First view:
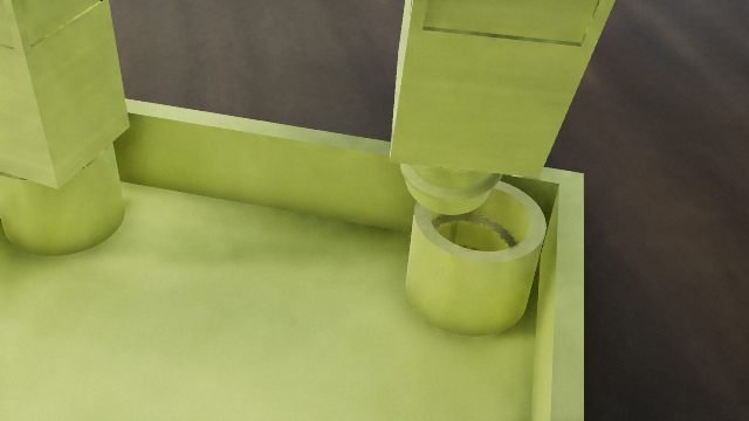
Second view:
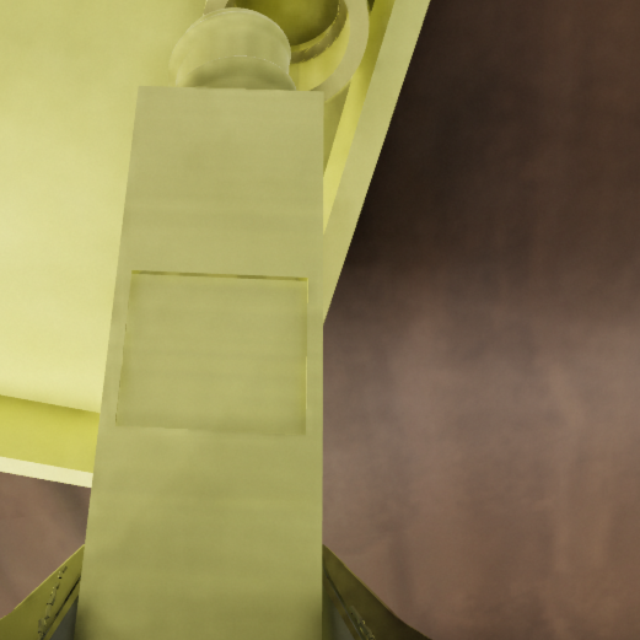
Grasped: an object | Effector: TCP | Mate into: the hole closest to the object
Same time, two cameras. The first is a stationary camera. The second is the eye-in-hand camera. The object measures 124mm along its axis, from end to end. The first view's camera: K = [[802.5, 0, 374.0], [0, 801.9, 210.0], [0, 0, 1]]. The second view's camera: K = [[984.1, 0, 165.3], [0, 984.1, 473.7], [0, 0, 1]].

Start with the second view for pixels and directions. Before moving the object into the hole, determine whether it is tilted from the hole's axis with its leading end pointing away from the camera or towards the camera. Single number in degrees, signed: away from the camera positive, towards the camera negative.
-18.0
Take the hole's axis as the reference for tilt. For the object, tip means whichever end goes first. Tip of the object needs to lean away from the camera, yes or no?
Yes
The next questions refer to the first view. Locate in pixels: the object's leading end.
[448, 179]
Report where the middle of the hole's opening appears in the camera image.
[480, 216]
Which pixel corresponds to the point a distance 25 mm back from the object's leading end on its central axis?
[465, 112]
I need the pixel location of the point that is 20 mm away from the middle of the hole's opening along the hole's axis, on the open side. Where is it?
[492, 149]
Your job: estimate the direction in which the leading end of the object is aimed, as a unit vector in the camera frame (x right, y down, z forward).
[-0.07, 0.53, 0.85]
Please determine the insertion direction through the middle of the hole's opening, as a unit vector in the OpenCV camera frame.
[-0.06, 0.76, 0.64]
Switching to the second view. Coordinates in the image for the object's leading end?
[234, 52]
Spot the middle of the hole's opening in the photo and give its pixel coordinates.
[284, 33]
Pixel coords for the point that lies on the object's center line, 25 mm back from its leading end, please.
[228, 154]
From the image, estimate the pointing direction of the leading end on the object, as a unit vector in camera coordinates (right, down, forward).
[0.07, -0.90, 0.44]
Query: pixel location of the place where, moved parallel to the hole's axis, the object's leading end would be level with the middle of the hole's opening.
[238, 29]
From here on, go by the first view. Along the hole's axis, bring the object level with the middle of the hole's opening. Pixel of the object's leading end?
[443, 213]
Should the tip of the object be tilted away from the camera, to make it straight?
No
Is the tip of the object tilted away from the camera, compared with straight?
Yes
